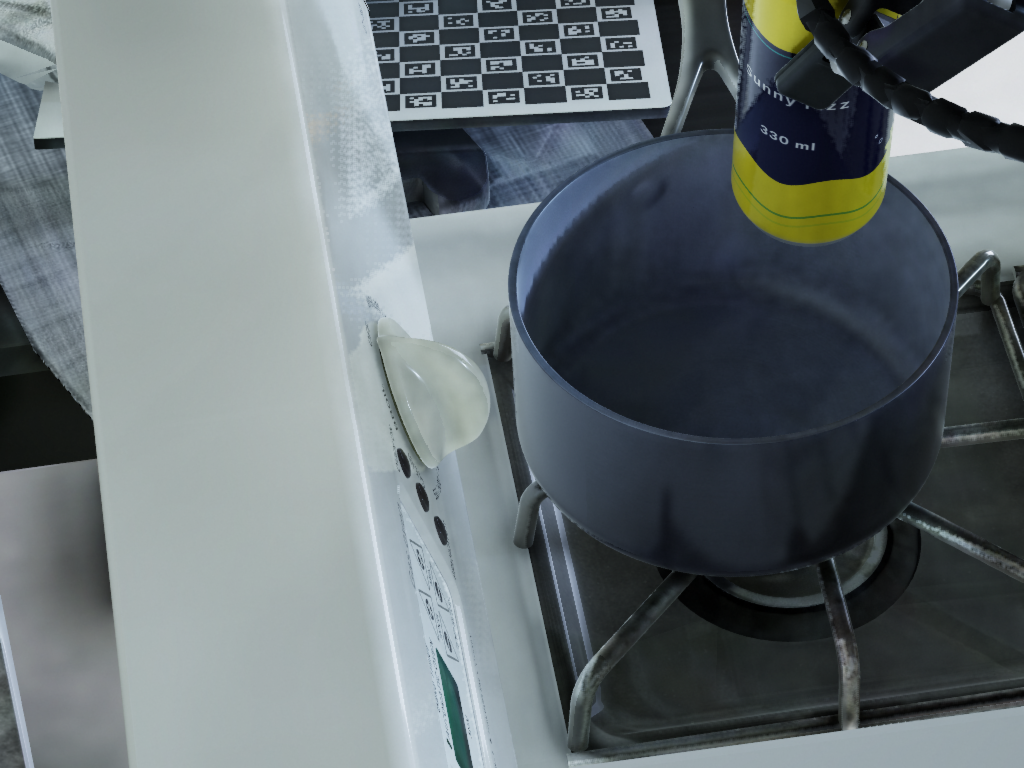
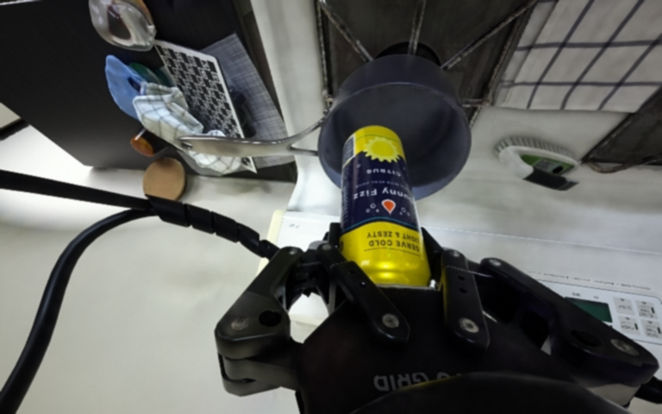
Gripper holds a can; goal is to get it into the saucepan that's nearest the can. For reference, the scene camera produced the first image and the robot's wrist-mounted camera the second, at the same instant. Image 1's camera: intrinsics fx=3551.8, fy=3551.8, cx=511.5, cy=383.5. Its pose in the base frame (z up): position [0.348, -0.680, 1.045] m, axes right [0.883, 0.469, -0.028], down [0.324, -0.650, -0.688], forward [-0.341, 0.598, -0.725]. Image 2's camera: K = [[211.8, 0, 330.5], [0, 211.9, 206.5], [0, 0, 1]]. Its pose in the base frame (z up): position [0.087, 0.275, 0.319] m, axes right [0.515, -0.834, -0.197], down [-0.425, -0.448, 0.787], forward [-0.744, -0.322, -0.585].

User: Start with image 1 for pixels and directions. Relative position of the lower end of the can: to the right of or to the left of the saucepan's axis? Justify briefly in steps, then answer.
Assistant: Leading end at (807, 195), saucepan at (732, 279)
Gap along the axis ≈ 20.6 mm
Pushed straight in, it lands at (805, 235)
Its miss has a component of 71.1 px to the right
Scale that way ≈ 2.7 px/mm
Offset = 71.1 / 2.7 = 26.3 mm
=> right

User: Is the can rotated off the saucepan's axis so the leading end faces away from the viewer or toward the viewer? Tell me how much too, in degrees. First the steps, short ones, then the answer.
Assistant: If it were straight, the can would be seen about 47° from end-on
It's seen about 39° from end-on
Its rear end leans 47 - 39 = 8° toward the viewer, so its leading end points away from the viewer
=> away, 8°

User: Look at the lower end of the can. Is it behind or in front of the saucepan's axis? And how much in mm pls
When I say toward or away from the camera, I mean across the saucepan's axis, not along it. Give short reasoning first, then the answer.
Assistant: Image 1: leading end at (807, 195), saucepan at (732, 279)
Image 2: leading end at (371, 147), saucepan at (386, 159)
Let g be the gap along the axis, d the offset away from image 1's camera, and s the offset to the right in image 1
s ≈ 26.3 mm
In image 1 it looks 31.6 mm out along the axis: 0.71 g + 0.71 d - 0.01 s = 31.6
In image 2 it looks -15.8 mm across the axis (right is positive): -0.96 d + 0.29 s = -15.8
Solving: g = 20.5 mm, d = 24.4 mm
=> behind, 24.4 mm
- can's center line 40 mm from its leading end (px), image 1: (813, 125)
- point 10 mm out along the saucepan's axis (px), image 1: (733, 260)
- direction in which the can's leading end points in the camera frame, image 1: [0.01, 0.58, 0.81]
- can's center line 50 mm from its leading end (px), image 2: (374, 183)
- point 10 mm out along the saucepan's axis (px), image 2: (386, 165)
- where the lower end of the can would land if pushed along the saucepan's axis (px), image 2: (373, 135)
